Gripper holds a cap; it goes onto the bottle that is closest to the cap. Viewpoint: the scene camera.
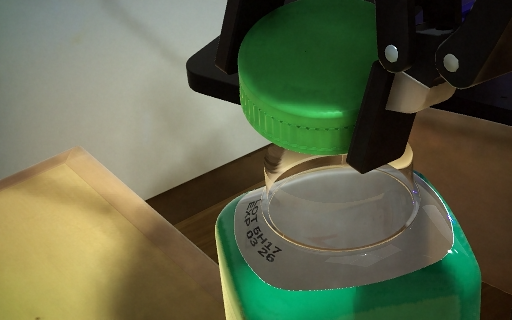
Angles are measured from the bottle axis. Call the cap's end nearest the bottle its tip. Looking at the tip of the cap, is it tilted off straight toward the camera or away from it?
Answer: Away
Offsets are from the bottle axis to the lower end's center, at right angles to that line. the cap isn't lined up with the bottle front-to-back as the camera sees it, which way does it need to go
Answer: forward, toward the camera
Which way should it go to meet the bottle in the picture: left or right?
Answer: Right
